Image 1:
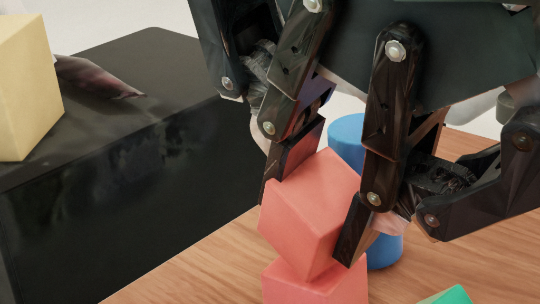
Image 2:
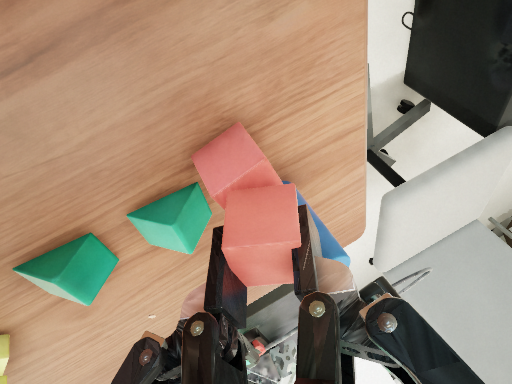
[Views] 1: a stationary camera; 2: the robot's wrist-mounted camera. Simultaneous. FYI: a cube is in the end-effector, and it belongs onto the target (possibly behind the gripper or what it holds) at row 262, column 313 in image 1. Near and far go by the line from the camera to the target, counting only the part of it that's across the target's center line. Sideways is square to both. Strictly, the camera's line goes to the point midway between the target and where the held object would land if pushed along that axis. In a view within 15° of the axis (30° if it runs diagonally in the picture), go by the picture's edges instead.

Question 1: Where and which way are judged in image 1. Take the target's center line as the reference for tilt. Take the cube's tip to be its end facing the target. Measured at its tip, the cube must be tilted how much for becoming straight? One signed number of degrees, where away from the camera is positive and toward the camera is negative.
-22°
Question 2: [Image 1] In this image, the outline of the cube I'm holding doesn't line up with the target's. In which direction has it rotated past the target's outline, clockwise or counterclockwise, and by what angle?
Clockwise, 16°.
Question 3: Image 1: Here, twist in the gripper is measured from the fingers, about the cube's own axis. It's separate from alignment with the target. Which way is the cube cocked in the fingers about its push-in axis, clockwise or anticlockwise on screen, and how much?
clockwise, 12°
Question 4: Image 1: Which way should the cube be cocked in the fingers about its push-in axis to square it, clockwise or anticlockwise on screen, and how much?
anticlockwise, 12°
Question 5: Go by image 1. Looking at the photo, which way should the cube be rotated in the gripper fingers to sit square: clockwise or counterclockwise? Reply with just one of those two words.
counterclockwise
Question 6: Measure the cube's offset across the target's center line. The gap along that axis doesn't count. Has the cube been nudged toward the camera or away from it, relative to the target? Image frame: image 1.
Away from it
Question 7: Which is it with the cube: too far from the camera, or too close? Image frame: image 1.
Too far from the camera, 2 mm.
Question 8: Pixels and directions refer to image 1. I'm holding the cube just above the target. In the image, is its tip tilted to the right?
No
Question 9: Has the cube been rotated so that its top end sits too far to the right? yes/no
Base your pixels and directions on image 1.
yes
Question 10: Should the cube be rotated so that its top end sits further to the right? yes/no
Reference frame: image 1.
no
